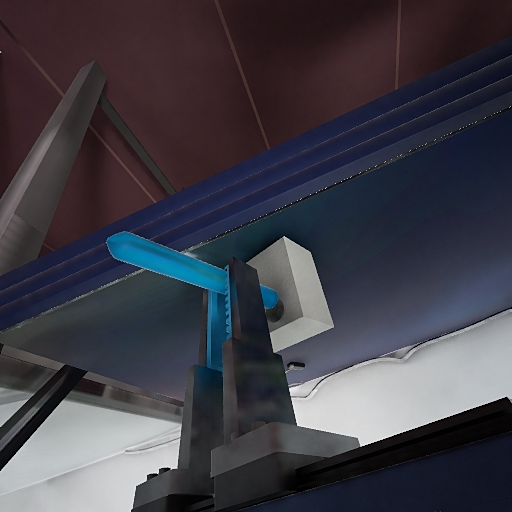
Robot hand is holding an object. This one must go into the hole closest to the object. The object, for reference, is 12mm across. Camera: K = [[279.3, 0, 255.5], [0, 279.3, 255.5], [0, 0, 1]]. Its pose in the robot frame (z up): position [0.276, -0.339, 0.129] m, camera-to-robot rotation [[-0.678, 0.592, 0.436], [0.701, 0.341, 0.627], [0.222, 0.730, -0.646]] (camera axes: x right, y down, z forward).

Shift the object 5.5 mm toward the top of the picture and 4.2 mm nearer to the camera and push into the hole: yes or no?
No. That move goes the wrong way. Shift the object 5.5 mm toward the bottom of the picture and 4.2 mm nearer to the camera. Then slide it straight in.

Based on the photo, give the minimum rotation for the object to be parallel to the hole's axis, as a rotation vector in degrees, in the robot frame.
[0, 0, 0]

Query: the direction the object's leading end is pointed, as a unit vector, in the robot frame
[0.00, 1.00, 0.00]

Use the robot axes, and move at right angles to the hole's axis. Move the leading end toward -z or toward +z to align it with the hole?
+z

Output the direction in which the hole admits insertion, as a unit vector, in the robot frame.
[0.00, 1.00, 0.00]

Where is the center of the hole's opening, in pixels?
x=274, y=310

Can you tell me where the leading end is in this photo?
x=270, y=299

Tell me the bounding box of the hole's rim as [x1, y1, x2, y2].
[265, 298, 283, 322]

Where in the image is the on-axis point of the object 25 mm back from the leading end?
x=240, y=288

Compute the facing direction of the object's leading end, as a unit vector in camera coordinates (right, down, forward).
[0.70, 0.34, 0.63]

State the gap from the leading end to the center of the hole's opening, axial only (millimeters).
1.6

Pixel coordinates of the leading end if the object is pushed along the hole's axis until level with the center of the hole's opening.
x=272, y=299

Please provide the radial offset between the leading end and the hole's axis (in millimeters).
7.0
